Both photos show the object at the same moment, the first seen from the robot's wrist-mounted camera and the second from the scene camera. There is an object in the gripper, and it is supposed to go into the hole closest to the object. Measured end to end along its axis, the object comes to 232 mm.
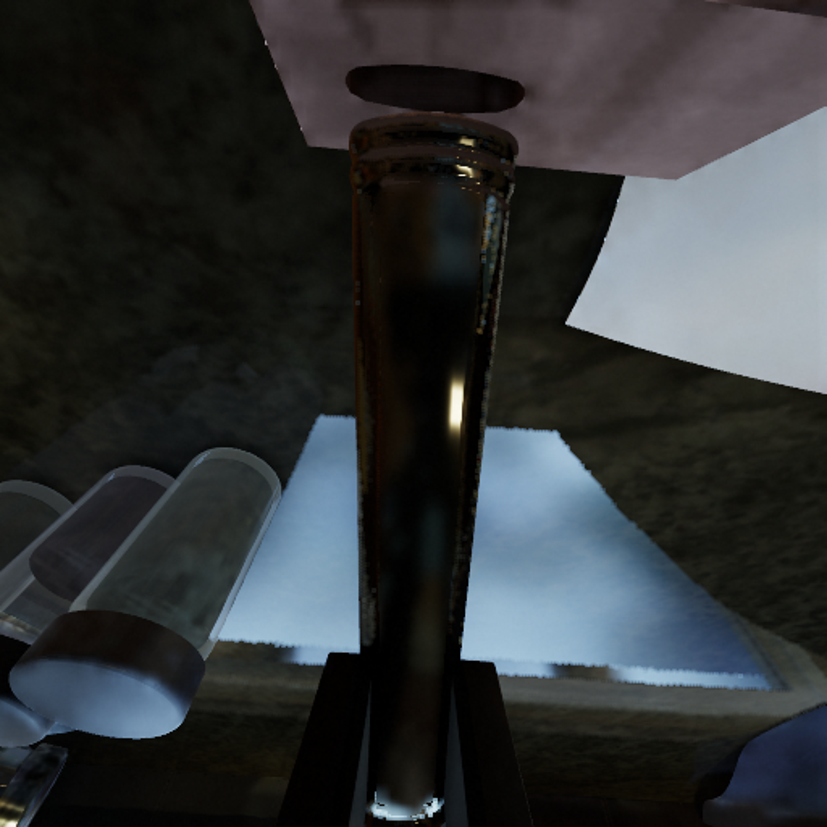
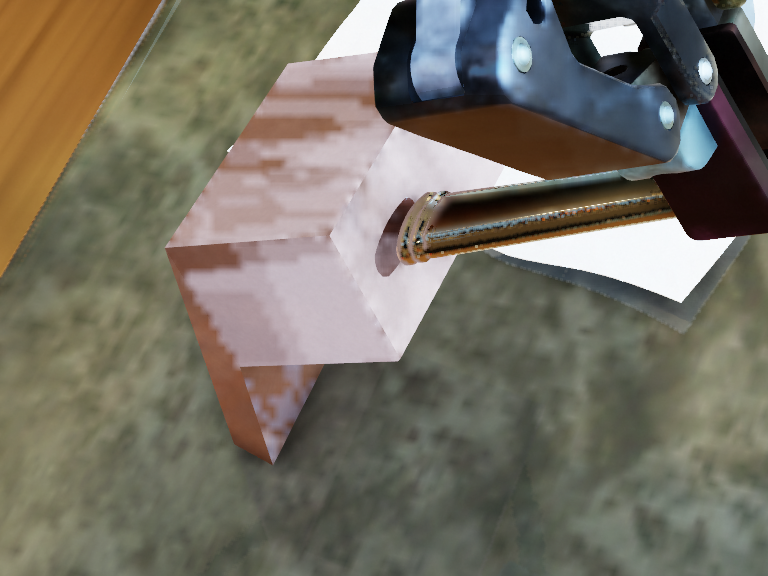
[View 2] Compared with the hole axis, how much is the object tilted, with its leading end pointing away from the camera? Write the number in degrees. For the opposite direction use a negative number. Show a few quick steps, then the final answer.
If it were straight, the object would be seen about 56° from end-on
It's seen about 54° from end-on
Its rear end leans 56 - 54 = 2° towards the camera, so its leading end points away from the camera
Final answer: 2
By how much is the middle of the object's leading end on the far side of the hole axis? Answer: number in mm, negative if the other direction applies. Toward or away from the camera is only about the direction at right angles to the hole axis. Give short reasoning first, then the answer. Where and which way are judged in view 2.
View 2: leading end at (410, 230), hole at (396, 237)
View 1: leading end at (435, 124), hole at (435, 91)
Let g be the gap along the axis, d the offset away from view 2's camera, and s the offset downward in view 2
s ≈ -1.3 mm
In view 2 it looks 3.1 mm out along the axis: 0.83 g + 0.56 d = 3.1
In view 1 it looks 0.2 mm across the axis (right is positive): 0.7 d - 0.71 s = 0.2
Solving: g = 4.4 mm, d = -1.0 mm
Final answer: -1.0
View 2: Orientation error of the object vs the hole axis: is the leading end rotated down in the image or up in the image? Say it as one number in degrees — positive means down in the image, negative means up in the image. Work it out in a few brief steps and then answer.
Leading end at (410, 230)
50 mm back along its center line: (597, 201)
If it were straight, that would be at (604, 215)
The difference has a component of 14.4 px up in the image
At about 4.68 px/mm, that's 14.4 / 4.68 = 3.1 mm
Its rear end leans asin(3.1 / 50) = 4° that way, so its leading end points down in the image
Final answer: 4
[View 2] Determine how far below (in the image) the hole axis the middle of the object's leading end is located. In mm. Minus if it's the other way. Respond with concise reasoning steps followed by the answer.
Leading end at (410, 230), hole at (396, 237)
Gap along the axis ≈ 4.5 mm
Pushed straight in, it lands at (393, 231)
Its miss has a component of 5.9 px up in the image
Scale that way ≈ 4.38 px/mm
Offset = 5.9 / 4.38 = 1.3 mm
Final answer: -1.3
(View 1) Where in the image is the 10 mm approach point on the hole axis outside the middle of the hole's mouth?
(430, 177)
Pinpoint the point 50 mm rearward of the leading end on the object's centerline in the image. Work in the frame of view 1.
(418, 506)
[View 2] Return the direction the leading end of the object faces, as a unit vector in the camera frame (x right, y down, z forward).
[-0.79, 0.11, 0.60]
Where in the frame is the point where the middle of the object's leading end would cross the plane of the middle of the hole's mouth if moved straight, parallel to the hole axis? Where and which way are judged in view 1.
(437, 83)
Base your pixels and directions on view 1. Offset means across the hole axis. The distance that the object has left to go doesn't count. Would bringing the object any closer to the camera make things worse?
Yes
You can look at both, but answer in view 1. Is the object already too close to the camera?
Yes
